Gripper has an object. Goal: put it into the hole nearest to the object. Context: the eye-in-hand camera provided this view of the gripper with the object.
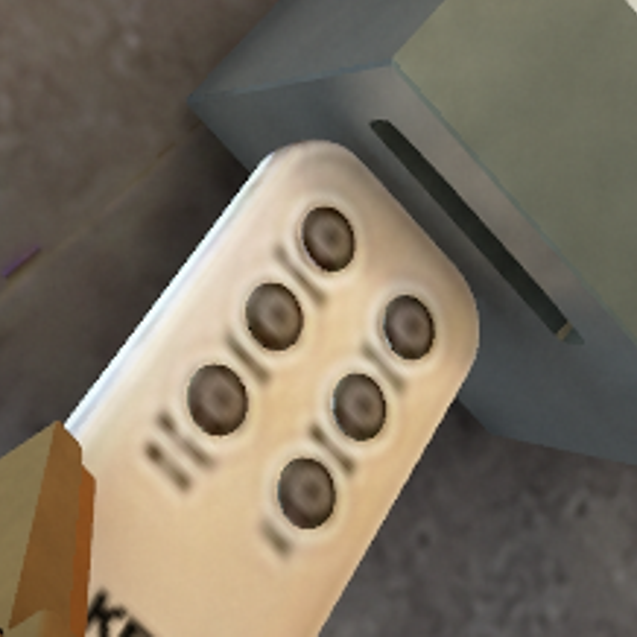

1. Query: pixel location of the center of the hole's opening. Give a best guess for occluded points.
(479, 235)
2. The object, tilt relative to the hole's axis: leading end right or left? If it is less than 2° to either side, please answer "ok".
left
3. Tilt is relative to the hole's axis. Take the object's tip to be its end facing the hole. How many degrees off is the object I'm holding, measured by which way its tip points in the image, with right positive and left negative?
-6.4°
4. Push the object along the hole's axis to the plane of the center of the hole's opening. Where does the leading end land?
(408, 207)
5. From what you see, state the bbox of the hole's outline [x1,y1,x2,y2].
[371, 120, 582, 345]
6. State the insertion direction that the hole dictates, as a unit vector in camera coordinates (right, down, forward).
[0.65, -0.69, 0.33]
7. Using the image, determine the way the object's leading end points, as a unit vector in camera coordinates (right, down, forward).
[0.50, -0.64, 0.58]
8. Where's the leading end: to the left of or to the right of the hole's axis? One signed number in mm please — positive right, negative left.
-8.8
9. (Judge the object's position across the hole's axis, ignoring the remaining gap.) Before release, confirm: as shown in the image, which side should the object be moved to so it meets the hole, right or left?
Right
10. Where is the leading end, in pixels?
(400, 216)
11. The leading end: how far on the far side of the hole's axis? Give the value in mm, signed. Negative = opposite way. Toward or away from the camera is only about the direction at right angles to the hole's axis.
8.9
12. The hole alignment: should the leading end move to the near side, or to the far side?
near side
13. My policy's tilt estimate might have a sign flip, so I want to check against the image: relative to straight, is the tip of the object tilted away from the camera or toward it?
The tip is tilted away from the camera.
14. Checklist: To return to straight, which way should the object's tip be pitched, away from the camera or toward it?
The tip should be pitched 16.1° toward the camera.
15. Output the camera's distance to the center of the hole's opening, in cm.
20.8 cm
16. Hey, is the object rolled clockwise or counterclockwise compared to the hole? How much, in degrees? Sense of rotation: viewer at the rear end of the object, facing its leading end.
clockwise, 0.4°
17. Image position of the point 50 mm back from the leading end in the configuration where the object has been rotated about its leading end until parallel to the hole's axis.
(136, 520)
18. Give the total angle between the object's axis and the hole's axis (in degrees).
17.2°
